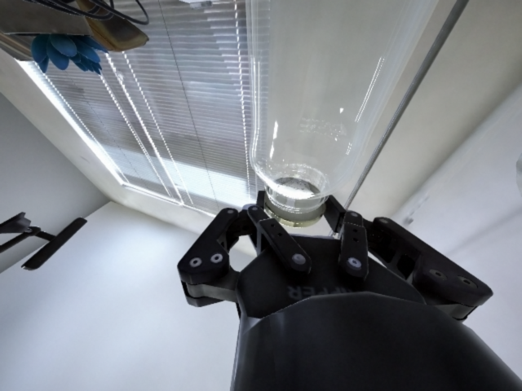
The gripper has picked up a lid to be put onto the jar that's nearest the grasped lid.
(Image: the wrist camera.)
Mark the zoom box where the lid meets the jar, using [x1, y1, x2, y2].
[240, 130, 360, 250]
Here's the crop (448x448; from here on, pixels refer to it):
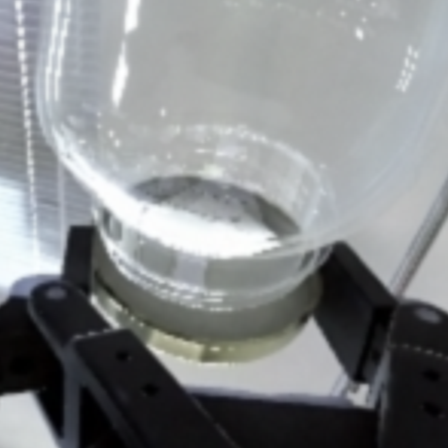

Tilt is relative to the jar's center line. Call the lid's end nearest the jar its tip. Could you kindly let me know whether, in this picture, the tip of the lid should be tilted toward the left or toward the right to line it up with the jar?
The tip should be tilted toward the left.

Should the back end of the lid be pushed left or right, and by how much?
Right, 4°
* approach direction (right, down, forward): [-0.01, -0.72, -0.70]
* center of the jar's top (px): (205, 230)
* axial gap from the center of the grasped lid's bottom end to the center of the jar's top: 6.1 mm
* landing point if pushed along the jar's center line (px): (207, 231)
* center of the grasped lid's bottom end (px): (204, 247)
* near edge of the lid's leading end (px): (185, 339)
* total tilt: 4°
